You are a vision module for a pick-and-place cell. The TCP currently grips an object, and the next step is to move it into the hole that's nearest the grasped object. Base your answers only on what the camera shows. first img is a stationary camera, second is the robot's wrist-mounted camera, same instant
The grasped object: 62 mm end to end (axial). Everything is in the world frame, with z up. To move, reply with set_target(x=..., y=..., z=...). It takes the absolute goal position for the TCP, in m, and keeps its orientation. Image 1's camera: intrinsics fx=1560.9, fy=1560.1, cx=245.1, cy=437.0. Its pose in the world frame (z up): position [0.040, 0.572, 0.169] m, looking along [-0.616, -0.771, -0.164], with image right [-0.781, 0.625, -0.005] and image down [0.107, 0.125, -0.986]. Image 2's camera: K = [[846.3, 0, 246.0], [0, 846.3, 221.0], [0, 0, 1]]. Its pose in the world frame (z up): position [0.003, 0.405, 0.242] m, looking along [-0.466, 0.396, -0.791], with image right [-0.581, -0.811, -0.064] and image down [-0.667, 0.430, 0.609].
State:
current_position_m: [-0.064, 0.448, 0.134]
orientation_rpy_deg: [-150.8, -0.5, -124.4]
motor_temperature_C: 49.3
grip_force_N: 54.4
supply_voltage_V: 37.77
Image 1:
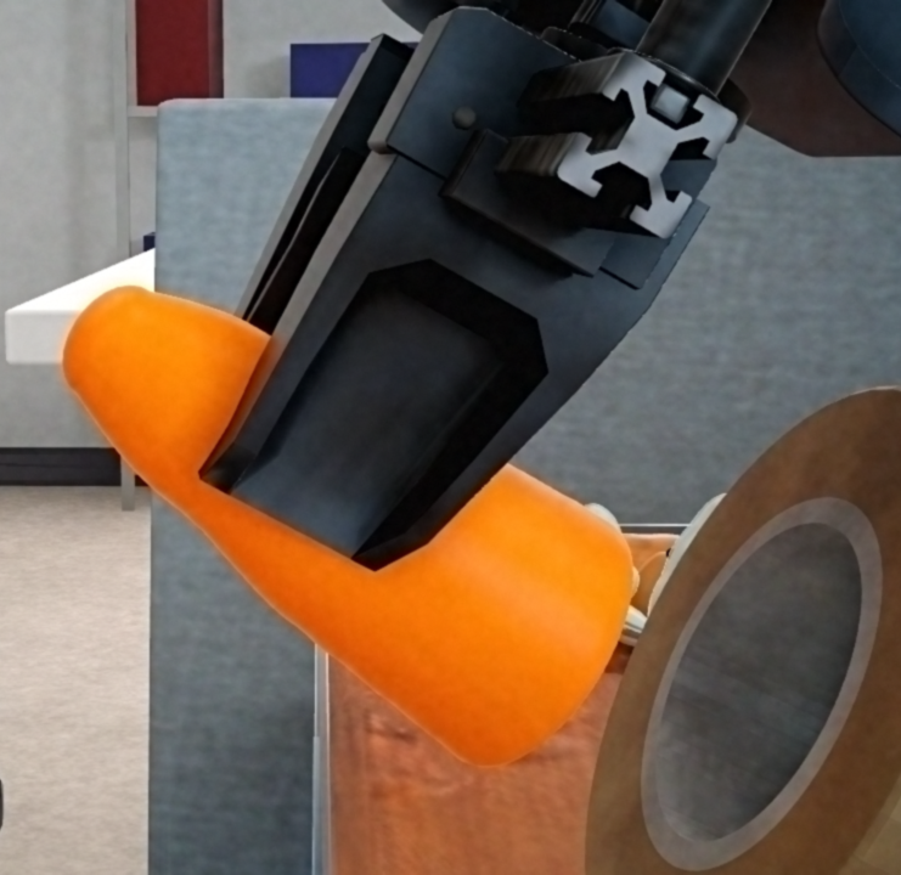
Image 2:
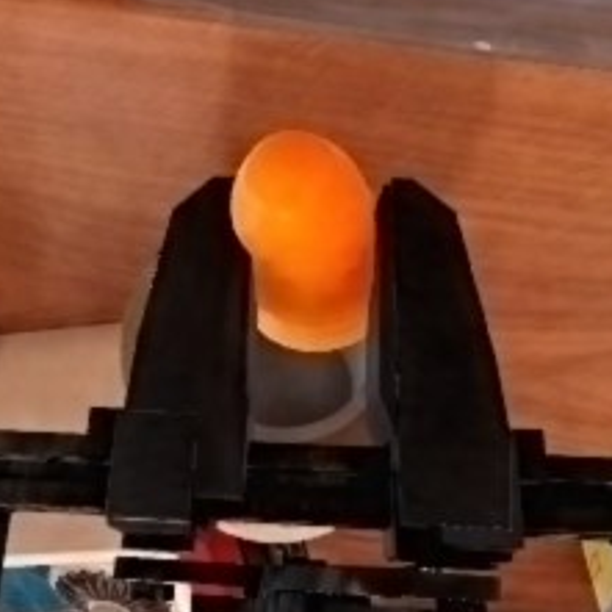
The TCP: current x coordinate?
-0.064 m
